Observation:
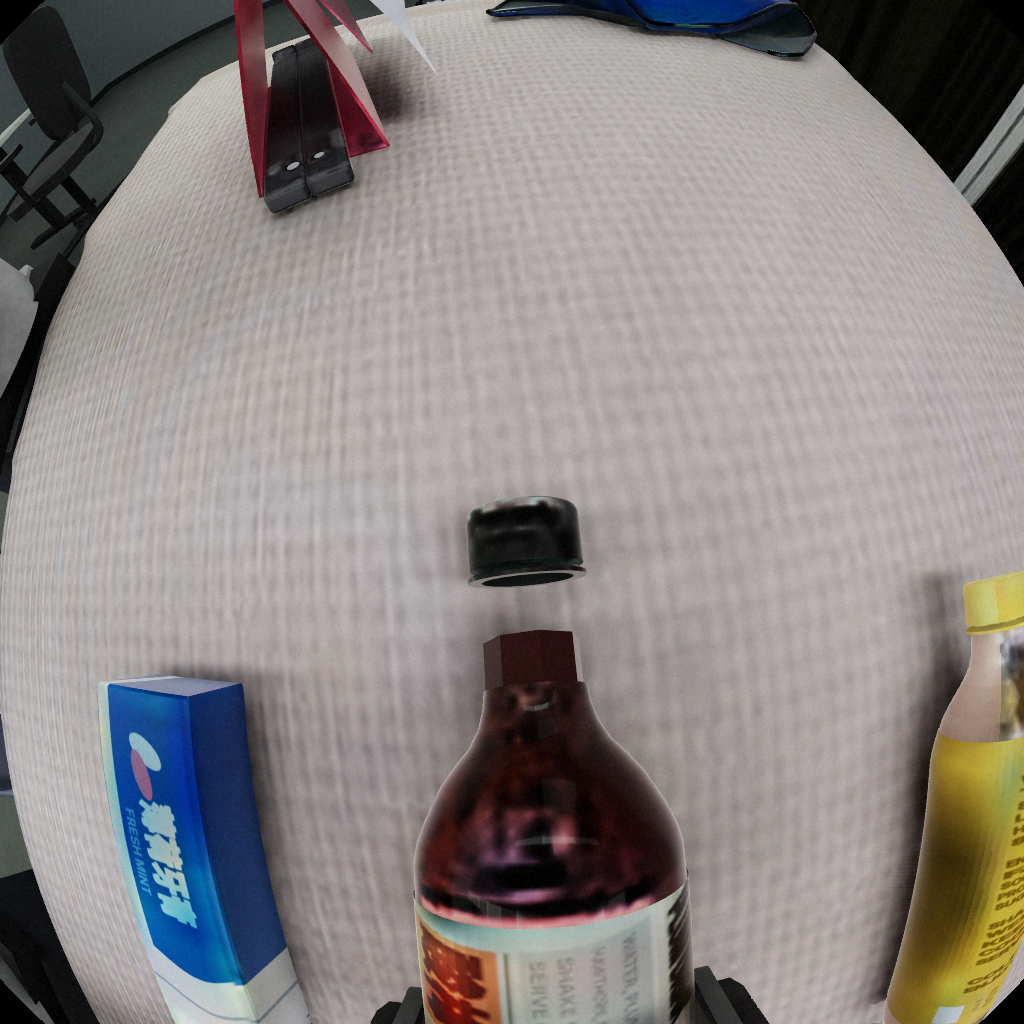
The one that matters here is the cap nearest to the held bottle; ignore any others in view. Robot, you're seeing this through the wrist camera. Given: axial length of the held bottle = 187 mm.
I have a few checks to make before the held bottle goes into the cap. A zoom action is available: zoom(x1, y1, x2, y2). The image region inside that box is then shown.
zoom(250, 500, 740, 990)
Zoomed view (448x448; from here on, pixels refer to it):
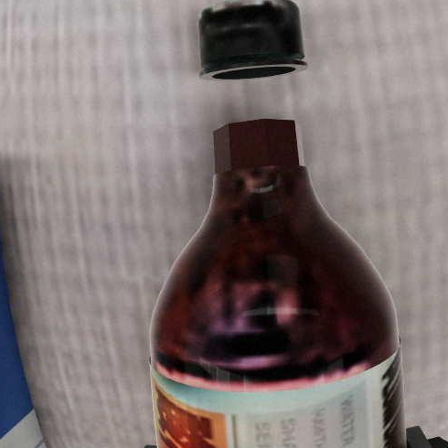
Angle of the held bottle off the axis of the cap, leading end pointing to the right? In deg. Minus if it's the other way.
0
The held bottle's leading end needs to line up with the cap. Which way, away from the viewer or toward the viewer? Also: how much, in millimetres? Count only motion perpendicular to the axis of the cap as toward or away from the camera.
Unclear from this view: probably between 10 mm toward and 0 mm. I'd look again from closer, or from another side.
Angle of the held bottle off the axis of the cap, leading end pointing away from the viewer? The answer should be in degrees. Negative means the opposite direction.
14
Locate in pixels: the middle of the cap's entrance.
[254, 73]
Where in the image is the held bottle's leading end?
[257, 129]
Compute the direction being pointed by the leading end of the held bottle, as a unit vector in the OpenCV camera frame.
[-0.07, -0.87, 0.48]
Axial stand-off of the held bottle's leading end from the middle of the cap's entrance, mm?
15 mm
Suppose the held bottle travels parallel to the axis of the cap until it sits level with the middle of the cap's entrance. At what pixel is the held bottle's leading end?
[252, 74]
